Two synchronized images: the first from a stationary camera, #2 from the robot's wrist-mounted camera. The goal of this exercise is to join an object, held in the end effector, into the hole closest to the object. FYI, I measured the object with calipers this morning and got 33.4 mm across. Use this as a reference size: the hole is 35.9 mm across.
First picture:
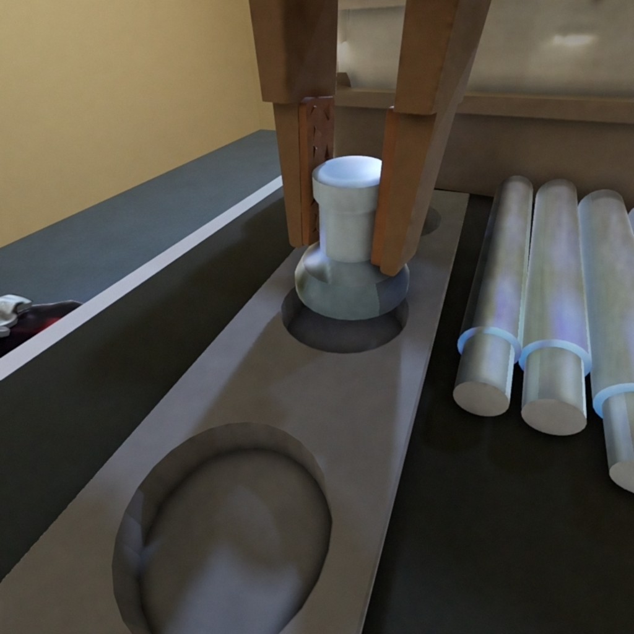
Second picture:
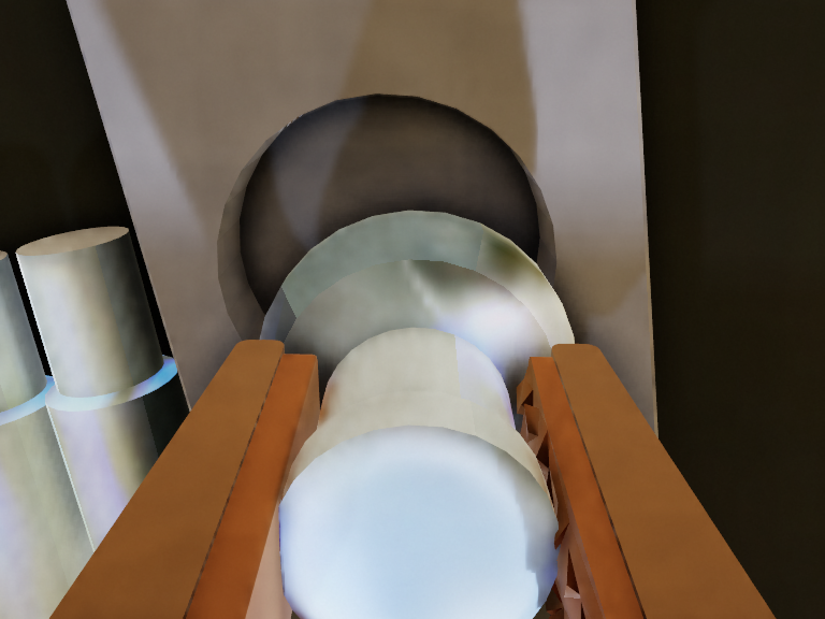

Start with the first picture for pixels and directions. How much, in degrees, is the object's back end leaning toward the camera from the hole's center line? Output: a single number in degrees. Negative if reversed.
+1

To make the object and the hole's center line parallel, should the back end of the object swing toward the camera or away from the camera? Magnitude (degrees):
Away, 1°

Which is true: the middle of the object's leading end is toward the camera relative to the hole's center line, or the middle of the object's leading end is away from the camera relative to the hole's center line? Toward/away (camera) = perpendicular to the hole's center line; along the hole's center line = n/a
Away

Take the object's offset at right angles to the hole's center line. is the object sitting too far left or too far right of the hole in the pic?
too far right

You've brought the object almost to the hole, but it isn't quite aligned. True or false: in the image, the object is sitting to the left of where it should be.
False
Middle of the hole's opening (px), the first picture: (343, 306)
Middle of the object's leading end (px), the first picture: (351, 282)
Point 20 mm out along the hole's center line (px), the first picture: (343, 243)
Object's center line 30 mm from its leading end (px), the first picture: (352, 184)
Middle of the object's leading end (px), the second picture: (416, 361)
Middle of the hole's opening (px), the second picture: (386, 270)
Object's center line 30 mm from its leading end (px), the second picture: (415, 527)
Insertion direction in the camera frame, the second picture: [0.00, -0.34, 0.94]
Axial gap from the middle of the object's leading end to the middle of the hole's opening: 1 mm
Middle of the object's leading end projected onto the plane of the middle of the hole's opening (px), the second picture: (416, 357)
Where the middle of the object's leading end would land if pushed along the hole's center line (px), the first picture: (351, 284)
